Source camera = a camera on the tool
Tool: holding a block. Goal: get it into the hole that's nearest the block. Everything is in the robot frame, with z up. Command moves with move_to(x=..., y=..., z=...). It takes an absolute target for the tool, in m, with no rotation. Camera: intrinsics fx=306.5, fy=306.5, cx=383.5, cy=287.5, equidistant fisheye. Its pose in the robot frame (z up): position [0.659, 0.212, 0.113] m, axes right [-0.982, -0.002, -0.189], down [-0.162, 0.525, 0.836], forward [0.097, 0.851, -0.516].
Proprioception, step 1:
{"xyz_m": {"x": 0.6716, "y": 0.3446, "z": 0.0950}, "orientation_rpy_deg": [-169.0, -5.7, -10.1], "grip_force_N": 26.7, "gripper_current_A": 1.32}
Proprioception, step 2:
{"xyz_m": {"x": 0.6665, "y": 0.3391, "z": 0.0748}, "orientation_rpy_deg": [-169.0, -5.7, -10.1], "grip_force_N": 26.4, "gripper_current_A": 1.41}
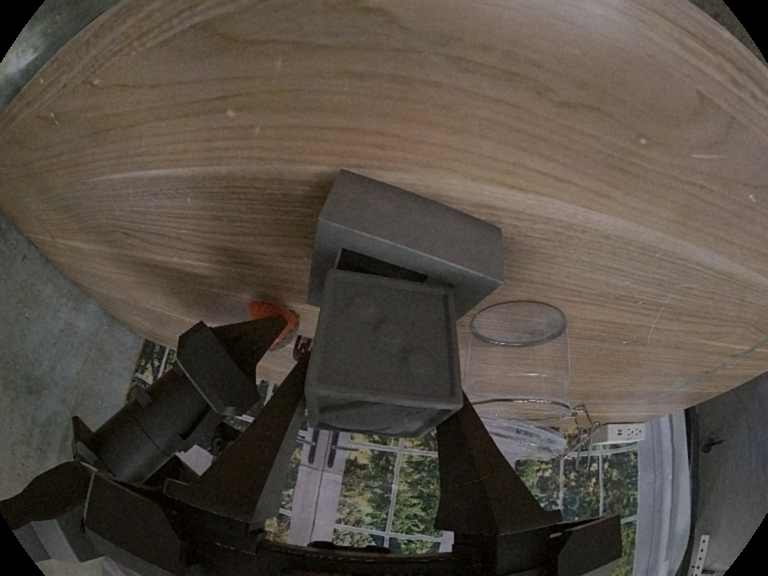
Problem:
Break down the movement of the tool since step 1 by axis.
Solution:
{"x": -0.0051, "y": -0.0055, "z": -0.0202}
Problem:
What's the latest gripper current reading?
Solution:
1.41 A
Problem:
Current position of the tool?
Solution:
{"x": 0.6665, "y": 0.3391, "z": 0.0748}
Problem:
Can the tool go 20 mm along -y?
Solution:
move_to(x=0.6665, y=0.3191, z=0.0748)
